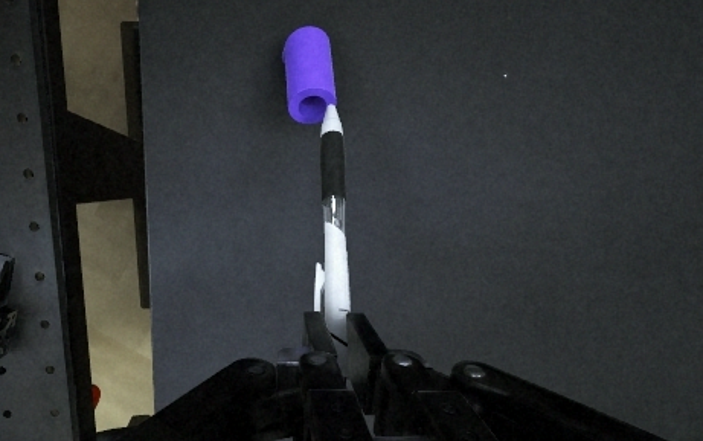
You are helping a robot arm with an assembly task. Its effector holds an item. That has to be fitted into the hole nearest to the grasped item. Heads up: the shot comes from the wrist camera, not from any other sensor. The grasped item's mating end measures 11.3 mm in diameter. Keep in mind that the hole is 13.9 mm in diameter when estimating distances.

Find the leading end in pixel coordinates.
(330, 107)
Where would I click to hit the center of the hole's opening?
(312, 106)
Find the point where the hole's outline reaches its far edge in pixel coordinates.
(313, 116)
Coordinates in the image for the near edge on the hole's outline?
(310, 96)
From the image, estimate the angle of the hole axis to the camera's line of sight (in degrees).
46.1
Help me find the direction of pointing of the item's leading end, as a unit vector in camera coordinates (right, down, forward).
[0.03, -0.93, 0.35]
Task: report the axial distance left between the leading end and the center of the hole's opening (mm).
3.5
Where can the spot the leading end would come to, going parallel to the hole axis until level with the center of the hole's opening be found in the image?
(330, 101)
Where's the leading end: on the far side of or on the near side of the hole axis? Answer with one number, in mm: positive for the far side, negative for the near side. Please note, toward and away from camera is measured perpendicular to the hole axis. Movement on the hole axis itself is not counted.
-1.5
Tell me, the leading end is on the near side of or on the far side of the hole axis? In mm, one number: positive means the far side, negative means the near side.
-1.5
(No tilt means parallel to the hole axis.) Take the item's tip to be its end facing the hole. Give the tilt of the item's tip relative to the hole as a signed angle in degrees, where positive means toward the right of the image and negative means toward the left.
+3.4°
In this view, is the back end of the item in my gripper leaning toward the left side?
Yes
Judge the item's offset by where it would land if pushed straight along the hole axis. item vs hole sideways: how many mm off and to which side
9.0 mm, right
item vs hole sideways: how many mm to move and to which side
9.0 mm, left
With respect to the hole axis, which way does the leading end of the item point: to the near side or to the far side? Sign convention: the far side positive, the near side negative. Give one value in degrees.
0.0
